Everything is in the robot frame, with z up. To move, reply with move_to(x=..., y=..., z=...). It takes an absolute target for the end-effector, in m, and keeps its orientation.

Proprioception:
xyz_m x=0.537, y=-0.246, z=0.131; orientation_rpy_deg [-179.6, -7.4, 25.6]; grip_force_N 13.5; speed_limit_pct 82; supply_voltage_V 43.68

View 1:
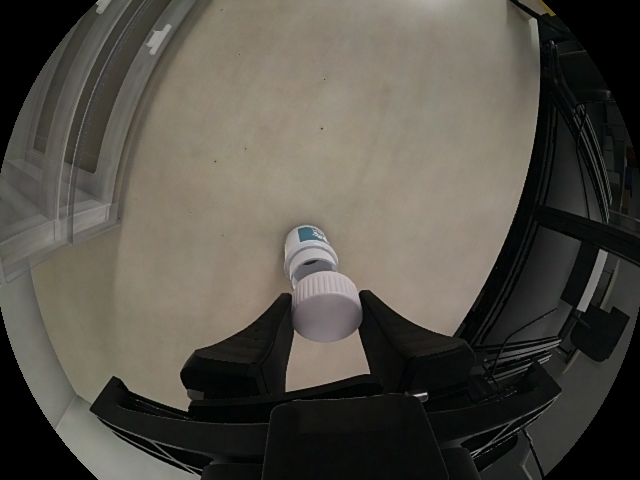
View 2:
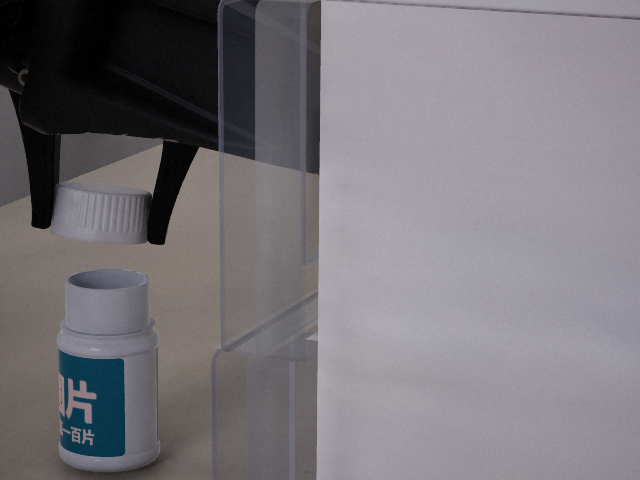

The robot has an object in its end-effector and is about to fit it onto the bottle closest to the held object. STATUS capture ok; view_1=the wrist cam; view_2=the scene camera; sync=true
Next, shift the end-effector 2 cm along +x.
move_to(x=0.557, y=-0.246, z=0.131)
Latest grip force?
13.5 N
